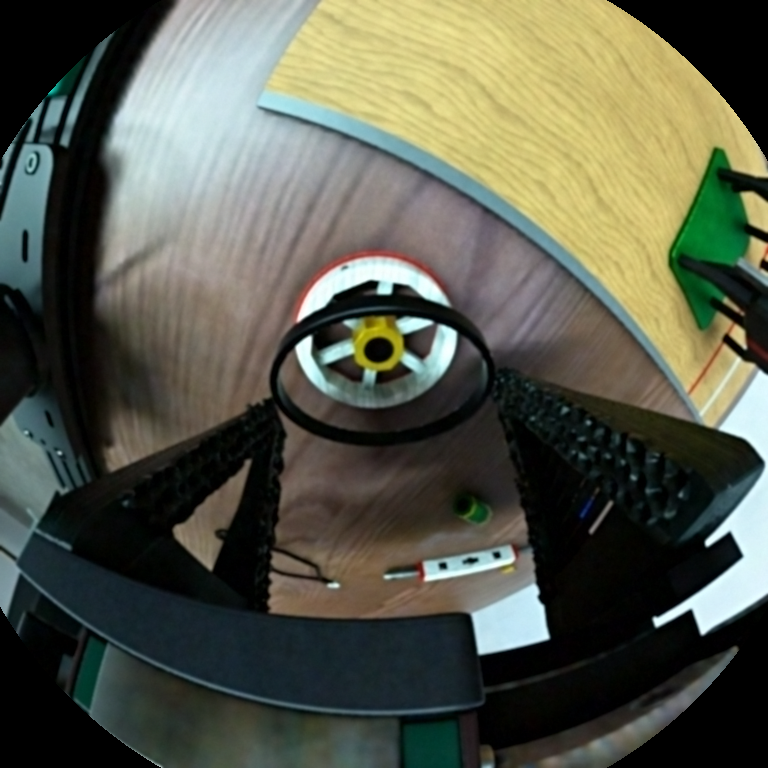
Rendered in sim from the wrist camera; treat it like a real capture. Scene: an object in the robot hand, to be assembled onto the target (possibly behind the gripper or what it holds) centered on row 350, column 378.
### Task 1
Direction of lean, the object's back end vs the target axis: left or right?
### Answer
left
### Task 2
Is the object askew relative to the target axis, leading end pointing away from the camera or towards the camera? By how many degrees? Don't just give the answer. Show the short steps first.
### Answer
If it were straight, the object would be seen about 36° from end-on
It's seen about 53° from end-on
Its back end leans 53 - 36 = 17° away from the camera, so its leading end points towards the camera
So: 17° towards
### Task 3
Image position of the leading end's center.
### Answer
(382, 383)
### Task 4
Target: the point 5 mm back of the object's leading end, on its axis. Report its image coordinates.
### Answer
(383, 395)
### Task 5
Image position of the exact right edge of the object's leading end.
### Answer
(489, 372)
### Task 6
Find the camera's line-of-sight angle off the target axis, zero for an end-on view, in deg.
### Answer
30
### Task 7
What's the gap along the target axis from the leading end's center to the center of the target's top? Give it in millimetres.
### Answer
20.9 mm
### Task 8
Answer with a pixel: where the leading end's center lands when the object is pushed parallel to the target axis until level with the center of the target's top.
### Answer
(377, 351)
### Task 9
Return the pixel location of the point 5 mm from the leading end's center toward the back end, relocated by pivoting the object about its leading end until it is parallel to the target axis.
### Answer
(384, 392)
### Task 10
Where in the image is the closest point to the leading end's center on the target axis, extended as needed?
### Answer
(384, 382)
